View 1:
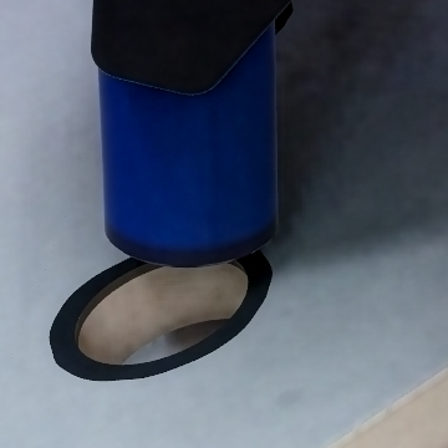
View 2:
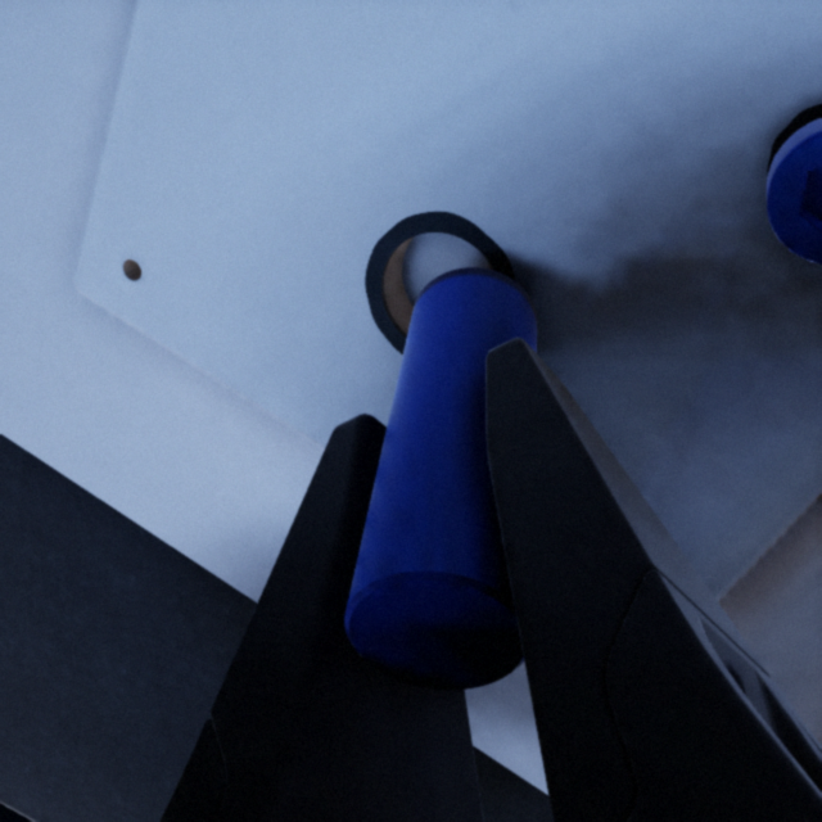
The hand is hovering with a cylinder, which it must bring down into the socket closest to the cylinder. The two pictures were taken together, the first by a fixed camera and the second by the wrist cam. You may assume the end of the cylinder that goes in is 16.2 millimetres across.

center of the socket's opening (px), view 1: [161, 307]
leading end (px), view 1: [191, 228]
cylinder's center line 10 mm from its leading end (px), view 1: [188, 132]
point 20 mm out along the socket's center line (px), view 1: [87, 132]
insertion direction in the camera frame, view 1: [0.36, 0.76, 0.53]
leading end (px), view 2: [474, 320]
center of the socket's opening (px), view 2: [439, 294]
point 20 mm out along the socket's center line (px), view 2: [384, 346]
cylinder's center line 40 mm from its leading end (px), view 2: [445, 550]
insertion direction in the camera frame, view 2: [0.35, -0.42, 0.84]
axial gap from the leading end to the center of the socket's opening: 4 mm
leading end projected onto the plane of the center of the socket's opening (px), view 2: [484, 309]
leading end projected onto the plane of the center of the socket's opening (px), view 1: [207, 267]

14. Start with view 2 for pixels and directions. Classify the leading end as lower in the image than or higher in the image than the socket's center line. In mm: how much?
lower, 1 mm

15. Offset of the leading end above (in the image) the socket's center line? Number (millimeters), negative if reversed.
-1

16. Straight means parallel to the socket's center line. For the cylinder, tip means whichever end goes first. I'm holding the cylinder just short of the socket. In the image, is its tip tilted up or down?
Up

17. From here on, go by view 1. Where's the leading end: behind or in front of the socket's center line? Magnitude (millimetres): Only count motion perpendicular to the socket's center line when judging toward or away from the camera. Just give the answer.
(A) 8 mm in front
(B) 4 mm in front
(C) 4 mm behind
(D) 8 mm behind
C

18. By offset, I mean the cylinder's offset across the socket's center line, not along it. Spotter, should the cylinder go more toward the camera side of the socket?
Yes
